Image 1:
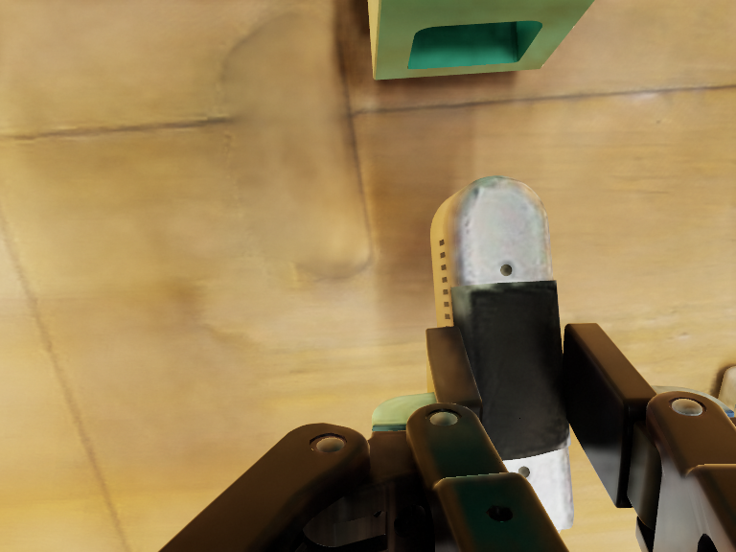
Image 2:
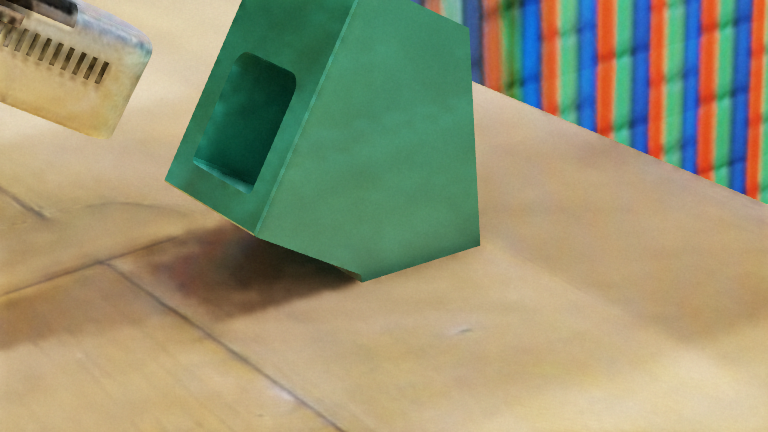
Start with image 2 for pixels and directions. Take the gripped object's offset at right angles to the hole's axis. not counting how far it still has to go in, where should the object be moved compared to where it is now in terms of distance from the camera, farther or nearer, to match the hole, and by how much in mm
farther, 0.8 mm
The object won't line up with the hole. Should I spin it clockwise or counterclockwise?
Spin it 5.4° counterclockwise.
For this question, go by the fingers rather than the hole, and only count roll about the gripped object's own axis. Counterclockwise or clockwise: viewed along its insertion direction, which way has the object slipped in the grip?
It has slipped clockwise in the grip.
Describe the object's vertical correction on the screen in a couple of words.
Move it up
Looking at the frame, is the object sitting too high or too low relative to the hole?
Too low
